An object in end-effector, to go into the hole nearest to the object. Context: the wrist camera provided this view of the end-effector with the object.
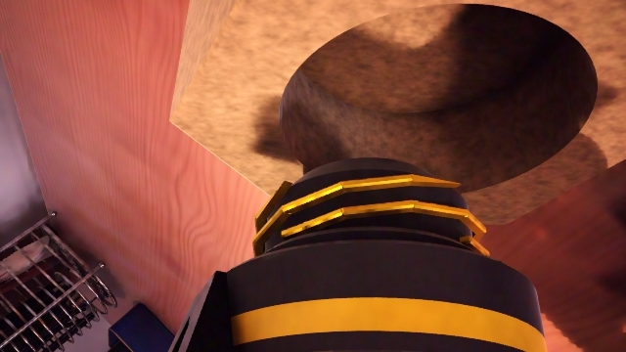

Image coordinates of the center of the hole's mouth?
[431, 121]

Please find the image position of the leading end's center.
[366, 197]

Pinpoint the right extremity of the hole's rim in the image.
[593, 107]

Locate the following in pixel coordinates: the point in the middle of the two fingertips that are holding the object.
[369, 310]

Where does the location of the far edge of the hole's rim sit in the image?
[431, 197]

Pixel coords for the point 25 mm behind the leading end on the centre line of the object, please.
[369, 335]

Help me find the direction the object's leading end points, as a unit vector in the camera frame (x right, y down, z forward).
[0.03, -0.86, 0.51]

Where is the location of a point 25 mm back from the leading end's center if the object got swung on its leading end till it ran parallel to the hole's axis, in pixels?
[372, 334]

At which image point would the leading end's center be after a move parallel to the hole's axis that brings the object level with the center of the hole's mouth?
[364, 158]

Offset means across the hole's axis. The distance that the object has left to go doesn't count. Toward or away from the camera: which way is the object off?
Away from the camera

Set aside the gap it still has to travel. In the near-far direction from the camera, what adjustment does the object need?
Move it nearer the camera.

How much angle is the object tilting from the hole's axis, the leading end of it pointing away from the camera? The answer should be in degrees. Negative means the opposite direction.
-0.7

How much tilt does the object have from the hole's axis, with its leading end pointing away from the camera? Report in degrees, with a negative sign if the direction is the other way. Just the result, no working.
-0.7

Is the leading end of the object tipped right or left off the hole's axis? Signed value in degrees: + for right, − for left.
+1.1

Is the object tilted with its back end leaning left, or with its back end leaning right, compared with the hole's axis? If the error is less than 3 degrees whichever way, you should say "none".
none
